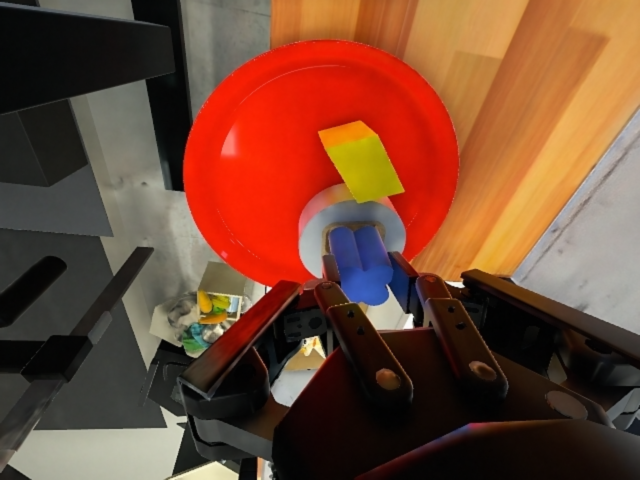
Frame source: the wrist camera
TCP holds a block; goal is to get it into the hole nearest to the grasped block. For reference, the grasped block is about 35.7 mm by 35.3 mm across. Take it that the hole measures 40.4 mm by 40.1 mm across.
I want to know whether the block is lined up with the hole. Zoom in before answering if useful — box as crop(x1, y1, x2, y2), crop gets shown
crop(310, 180, 440, 310)
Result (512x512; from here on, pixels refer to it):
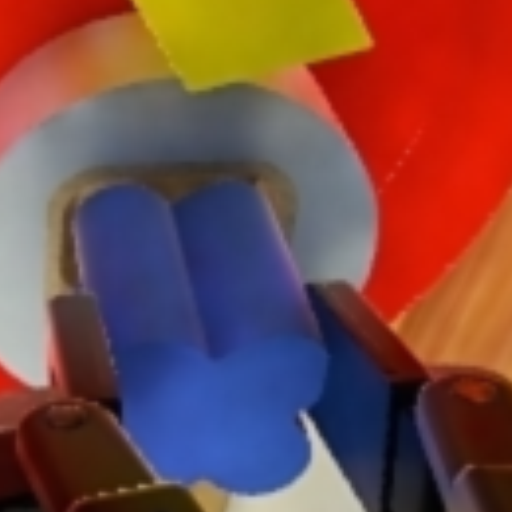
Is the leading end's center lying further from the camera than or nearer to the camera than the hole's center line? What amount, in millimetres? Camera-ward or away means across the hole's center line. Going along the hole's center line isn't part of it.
Nearer, 4 mm
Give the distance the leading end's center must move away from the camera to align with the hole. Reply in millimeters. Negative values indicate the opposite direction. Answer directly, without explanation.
4
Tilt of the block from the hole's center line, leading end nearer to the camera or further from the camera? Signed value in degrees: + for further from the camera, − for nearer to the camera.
-0.8
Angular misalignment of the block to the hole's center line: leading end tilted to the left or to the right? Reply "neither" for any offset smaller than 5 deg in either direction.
neither
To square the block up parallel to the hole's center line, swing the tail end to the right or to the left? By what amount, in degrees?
Right, 0.4 deg
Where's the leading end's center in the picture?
[167, 262]
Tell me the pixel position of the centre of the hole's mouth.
[167, 266]
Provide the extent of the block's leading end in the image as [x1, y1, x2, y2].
[68, 178, 277, 337]
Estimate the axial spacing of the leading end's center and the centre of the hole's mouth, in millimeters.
3 mm
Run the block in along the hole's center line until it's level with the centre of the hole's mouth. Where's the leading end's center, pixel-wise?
[164, 250]
